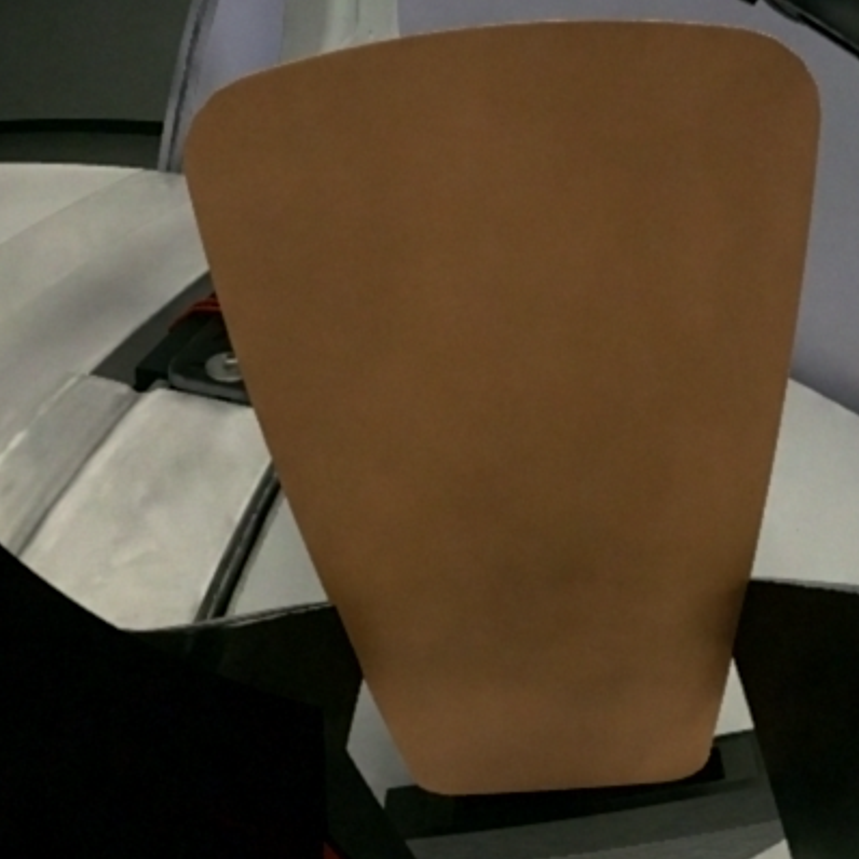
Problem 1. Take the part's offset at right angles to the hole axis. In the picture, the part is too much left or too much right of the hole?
Too much left
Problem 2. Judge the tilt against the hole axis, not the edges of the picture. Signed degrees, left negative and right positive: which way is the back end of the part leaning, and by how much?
+8°
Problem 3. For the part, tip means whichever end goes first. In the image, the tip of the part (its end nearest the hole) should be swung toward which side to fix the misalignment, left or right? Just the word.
right
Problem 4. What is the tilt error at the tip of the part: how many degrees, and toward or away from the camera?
7° away from the camera
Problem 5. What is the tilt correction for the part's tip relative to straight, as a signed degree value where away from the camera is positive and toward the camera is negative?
-7°
